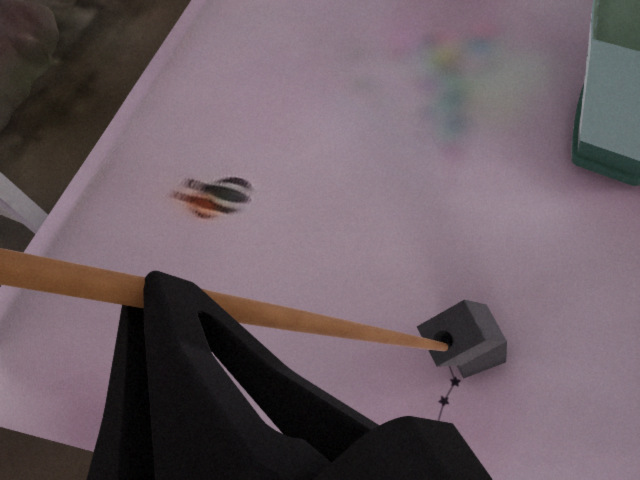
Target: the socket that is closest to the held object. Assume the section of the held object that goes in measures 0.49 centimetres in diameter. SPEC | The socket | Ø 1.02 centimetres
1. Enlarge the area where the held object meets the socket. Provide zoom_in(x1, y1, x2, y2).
zoom_in(400, 290, 500, 390)
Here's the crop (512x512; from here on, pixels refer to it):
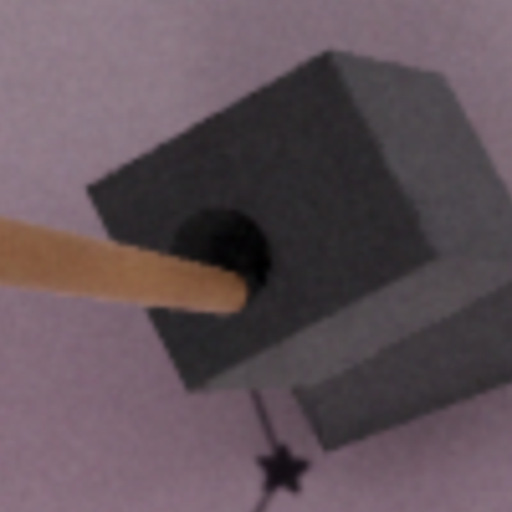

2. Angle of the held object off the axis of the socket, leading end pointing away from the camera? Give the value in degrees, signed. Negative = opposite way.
-1.3

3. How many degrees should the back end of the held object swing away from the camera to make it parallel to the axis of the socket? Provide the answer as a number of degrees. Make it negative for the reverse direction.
-1.3

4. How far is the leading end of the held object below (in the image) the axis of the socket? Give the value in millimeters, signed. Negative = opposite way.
+3.2

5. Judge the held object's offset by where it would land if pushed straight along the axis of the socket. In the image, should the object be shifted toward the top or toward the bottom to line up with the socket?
Toward the top

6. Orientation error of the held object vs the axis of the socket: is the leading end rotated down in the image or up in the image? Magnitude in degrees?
down, 3.2°

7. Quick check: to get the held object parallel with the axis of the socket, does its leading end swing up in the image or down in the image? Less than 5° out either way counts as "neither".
neither

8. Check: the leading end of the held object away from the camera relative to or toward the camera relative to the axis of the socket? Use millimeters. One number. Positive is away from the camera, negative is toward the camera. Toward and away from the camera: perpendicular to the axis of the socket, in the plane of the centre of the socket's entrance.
-5.6

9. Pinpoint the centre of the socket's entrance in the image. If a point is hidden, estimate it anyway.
[219, 259]

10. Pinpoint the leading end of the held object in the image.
[231, 293]

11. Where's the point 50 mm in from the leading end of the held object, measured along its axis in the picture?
[21, 255]

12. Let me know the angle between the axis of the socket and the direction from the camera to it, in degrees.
18.9°

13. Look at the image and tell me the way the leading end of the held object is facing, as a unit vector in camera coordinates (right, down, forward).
[0.51, 0.20, 0.84]

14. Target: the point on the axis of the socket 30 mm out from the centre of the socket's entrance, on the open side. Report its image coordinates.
[111, 254]

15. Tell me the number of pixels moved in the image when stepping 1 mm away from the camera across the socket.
9.7

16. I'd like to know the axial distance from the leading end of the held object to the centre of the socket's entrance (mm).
13.0 mm

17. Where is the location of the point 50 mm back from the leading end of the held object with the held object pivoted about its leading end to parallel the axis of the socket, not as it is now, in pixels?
[32, 289]

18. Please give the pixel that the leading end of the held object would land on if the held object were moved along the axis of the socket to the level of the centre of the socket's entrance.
[274, 294]

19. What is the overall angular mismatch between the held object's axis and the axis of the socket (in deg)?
3.4°
